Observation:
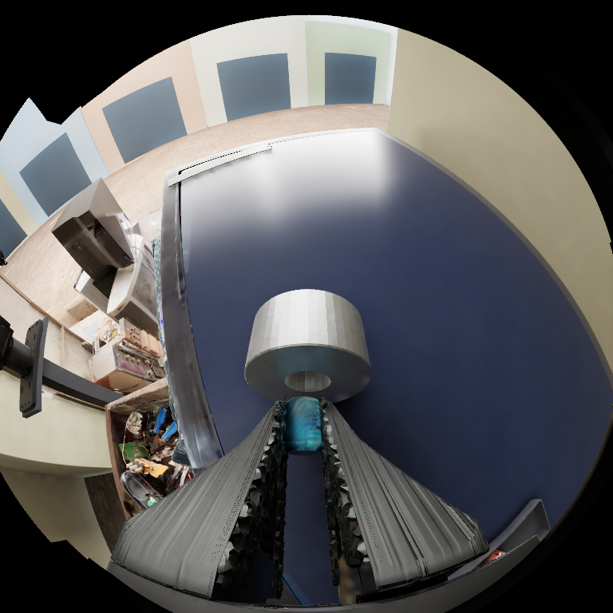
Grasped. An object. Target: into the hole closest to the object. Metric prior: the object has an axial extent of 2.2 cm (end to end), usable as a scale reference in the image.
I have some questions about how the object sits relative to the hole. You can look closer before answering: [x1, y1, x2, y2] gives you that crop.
[240, 330, 390, 480]
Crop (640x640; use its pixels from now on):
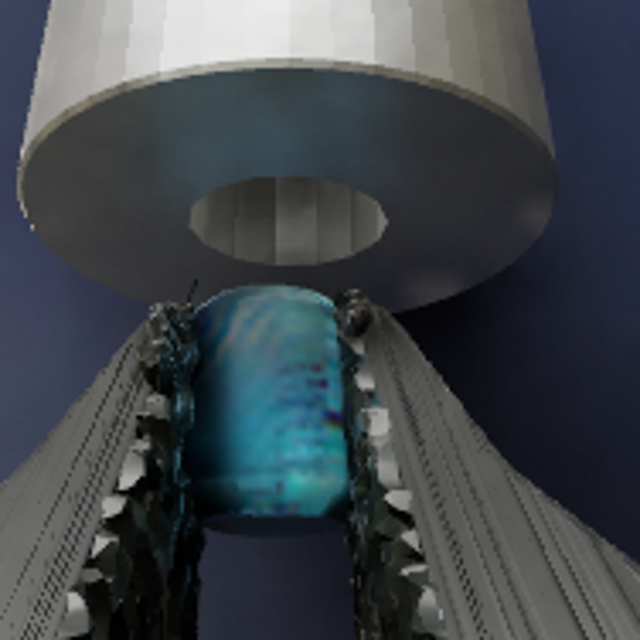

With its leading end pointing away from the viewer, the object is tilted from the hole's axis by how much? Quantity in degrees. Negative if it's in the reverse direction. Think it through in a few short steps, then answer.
If it were straight, the object would be seen about 67° from end-on
It's seen about 66° from end-on
Its back end leans 67 - 66 = 1° toward the viewer, so its leading end points away from the viewer
=> 1

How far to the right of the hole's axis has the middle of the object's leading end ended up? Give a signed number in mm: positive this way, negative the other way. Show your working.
Leading end at (270, 310), hole at (287, 224)
Gap along the axis ≈ 10.8 mm
Pushed straight in, it lands at (272, 216)
Its miss has a component of 15.8 px to the left
Scale that way ≈ 9.57 px/mm
Offset = 15.8 / 9.57 = 1.7 mm
=> -1.7

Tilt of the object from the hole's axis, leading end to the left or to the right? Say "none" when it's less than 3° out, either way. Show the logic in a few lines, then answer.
Leading end at (270, 310)
20 mm back along its center line: (269, 504)
If it were straight, that would be at (267, 505)
The difference has a component of 1.5 px to the right
At about 11.18 px/mm, that's 1.5 / 11.18 = 0.1 mm
Its back end leans asin(0.1 / 20) = 0° that way
=> none

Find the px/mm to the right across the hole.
9.5

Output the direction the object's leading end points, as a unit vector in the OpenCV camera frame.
[0.00, -0.69, 0.72]

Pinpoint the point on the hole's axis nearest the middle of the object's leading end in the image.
(287, 317)
